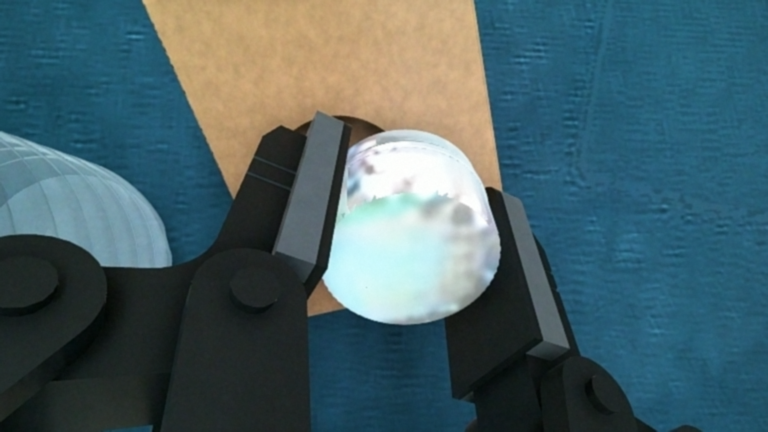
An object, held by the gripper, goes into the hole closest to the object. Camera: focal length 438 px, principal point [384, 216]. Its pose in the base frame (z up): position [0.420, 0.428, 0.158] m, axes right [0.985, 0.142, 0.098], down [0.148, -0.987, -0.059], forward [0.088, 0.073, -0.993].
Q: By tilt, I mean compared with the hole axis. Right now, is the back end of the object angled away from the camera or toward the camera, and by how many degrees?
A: Away from the camera, 10 degrees
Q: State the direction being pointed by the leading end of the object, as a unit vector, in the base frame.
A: [-0.06, 0.64, -0.76]
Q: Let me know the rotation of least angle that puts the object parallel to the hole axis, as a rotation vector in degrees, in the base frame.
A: [-10, -3, -2]
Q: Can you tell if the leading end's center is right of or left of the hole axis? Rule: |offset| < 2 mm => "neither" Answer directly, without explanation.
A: right
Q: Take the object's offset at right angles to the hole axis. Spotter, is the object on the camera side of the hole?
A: Yes
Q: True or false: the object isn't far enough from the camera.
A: True
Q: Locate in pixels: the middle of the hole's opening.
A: [341, 188]
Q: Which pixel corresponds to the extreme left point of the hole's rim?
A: [268, 184]
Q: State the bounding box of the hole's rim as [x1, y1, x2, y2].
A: [269, 115, 413, 250]
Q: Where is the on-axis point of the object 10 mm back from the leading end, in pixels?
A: [405, 231]
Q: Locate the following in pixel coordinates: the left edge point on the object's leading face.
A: [323, 198]
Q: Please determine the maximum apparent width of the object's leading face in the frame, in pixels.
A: 154
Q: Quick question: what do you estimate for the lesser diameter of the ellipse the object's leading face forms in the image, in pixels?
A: 129
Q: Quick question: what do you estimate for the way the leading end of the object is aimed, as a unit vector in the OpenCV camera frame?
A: [-0.04, -0.60, 0.80]
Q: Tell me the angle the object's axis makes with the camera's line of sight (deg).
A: 35
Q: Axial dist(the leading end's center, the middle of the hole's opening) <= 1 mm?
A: no
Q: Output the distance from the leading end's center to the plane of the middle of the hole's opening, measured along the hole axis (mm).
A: 26.1
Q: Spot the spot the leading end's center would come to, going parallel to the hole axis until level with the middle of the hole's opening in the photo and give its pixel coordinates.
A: [396, 157]
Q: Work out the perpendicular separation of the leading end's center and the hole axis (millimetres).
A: 16.6
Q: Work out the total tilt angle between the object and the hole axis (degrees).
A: 10
